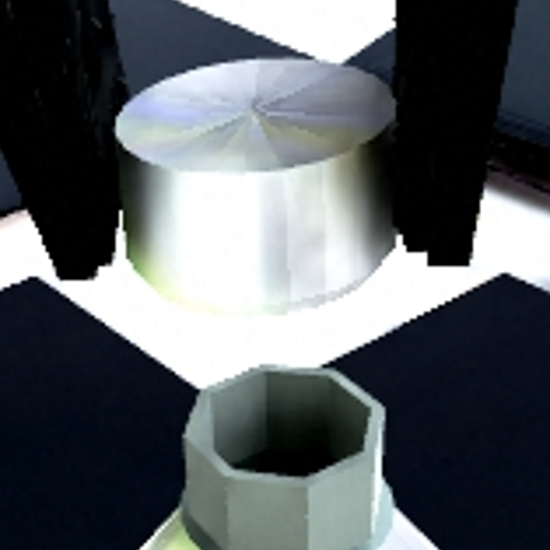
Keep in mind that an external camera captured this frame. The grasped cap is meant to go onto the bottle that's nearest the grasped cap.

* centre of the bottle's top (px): (282, 421)
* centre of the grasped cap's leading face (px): (259, 252)
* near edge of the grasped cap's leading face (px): (261, 322)
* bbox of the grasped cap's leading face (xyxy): [132, 192, 394, 323]
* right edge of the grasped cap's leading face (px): (393, 244)
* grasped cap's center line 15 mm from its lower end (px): (252, 123)
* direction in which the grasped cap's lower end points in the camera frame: [0.15, 0.82, 0.56]
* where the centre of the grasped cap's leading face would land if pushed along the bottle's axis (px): (265, 413)
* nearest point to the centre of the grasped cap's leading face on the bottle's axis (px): (278, 259)
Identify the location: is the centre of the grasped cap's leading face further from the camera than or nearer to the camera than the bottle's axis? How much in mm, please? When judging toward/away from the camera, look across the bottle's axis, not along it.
further, 1.6 mm
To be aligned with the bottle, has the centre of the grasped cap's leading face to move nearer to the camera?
yes
